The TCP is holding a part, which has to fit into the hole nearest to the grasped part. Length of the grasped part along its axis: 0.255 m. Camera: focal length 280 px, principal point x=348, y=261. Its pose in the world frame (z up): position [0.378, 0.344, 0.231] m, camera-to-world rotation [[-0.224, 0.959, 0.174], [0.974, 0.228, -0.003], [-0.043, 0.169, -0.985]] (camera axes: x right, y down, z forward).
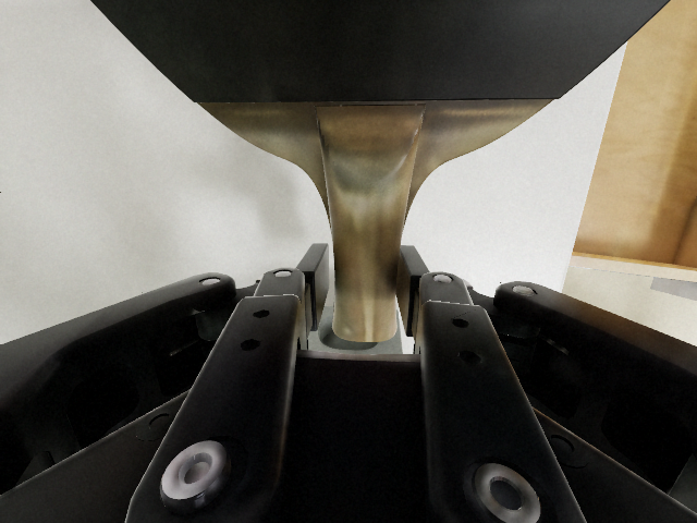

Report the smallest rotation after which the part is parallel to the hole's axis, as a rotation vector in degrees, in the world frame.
[0, -4, -1]

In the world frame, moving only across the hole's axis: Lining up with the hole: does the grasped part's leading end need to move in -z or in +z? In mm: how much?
-z, 14.6 mm

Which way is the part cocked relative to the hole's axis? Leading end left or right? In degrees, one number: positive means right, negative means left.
+1

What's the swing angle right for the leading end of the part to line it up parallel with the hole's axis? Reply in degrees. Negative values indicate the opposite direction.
-1

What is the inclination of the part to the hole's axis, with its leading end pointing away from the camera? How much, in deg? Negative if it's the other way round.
+4

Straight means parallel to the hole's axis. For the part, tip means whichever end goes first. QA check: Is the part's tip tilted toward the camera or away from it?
The tip is tilted 4° away from the camera.

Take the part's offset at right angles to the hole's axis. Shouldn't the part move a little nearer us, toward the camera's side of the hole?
No

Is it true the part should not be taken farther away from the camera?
No

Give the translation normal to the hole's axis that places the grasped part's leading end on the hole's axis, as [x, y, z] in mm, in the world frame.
[-6.0, -9.5, -14.6]
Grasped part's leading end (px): x=364, y=325
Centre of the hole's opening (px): x=349, y=331
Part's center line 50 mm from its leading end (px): x=366, y=249
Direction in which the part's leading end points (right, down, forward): [0.02, 0.75, 0.66]
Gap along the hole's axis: 25.7 mm
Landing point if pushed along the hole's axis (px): x=362, y=355
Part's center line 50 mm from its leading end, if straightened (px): x=369, y=244
